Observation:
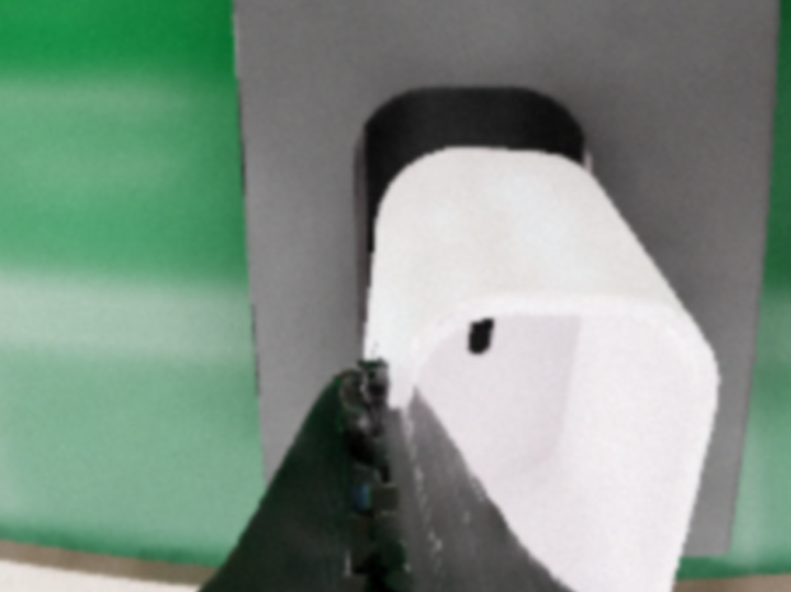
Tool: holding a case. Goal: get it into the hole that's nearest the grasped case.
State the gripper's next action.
Tilt the case's tail end 8° to the left, pivoting on its leading end. Twist it 7° anticlockwise, as seen from its tail end. Move the case 1.5 mm to the left and 5.7 mm nearer to the camera. Then slide it straight in.
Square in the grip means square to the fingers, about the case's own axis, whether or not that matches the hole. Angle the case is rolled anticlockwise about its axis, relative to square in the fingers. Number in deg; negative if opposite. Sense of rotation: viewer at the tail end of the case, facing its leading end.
-7
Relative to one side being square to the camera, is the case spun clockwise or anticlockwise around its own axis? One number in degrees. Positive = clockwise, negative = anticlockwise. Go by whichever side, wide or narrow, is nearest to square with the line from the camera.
20
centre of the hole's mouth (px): (471, 271)
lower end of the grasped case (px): (480, 327)
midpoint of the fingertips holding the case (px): (370, 423)
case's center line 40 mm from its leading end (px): (531, 522)
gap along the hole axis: 3.6 mm
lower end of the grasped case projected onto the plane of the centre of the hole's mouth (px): (481, 314)
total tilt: 8°
